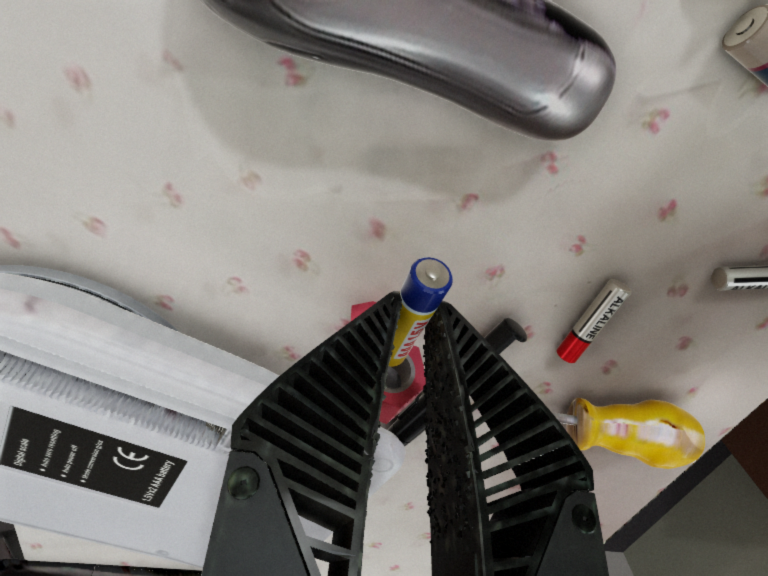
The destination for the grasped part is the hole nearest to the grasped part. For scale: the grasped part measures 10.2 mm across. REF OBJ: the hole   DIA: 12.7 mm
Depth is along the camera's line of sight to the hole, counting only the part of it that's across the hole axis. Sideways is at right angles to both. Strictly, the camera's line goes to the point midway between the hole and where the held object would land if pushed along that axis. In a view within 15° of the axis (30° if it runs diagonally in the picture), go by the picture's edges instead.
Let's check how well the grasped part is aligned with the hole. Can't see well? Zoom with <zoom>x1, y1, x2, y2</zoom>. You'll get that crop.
<zoom>310, 300, 460, 450</zoom>
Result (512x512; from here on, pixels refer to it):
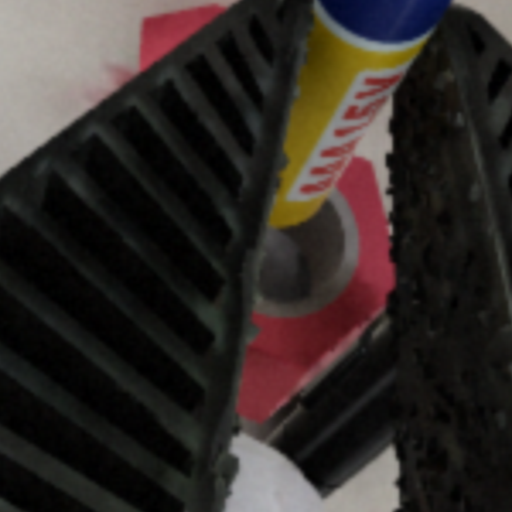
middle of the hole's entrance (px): [279, 236]
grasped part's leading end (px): [271, 177]
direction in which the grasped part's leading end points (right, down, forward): [-0.22, 0.53, 0.82]
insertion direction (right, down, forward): [-0.19, 0.49, 0.85]
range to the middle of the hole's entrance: 14.4 cm
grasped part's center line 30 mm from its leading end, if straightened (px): [355, 28]
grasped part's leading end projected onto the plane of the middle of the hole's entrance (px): [253, 208]
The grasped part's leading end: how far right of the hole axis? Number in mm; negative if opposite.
-3.4
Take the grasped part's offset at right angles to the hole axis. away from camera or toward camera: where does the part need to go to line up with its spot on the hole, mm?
toward camera, 1.0 mm
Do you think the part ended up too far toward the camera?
No
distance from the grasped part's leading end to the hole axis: 3.6 mm
